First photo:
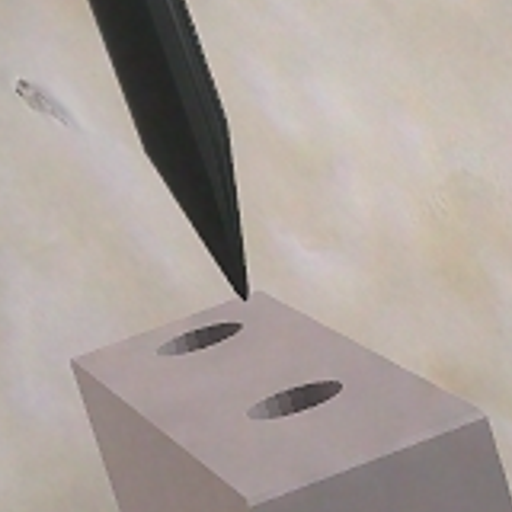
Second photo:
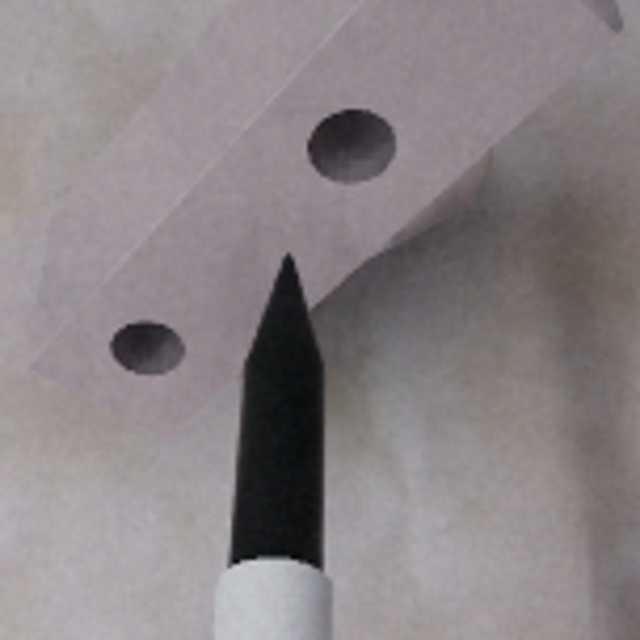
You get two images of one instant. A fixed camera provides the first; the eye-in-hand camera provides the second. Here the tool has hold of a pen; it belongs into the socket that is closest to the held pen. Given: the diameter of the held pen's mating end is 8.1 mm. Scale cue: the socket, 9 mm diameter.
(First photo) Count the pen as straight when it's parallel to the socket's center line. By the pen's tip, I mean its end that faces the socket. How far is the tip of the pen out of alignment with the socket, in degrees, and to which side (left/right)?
2 degrees, right
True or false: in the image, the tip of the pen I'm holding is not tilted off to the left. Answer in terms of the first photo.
True
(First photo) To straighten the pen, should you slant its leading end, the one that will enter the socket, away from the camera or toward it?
away
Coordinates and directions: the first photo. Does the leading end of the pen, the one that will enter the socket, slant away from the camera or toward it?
toward
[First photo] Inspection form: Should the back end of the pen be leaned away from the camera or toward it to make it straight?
The back end should be leaned 4° toward the camera.
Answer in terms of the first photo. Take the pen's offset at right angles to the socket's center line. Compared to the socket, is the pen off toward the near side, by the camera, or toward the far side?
Toward the far side, 9.3 mm.
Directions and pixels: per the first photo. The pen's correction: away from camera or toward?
Toward the camera.
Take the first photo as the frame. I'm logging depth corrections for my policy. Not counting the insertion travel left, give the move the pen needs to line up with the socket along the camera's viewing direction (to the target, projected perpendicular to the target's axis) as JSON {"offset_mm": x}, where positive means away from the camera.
{"offset_mm": -9.3}
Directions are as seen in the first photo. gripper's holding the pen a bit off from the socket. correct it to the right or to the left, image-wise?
to the right
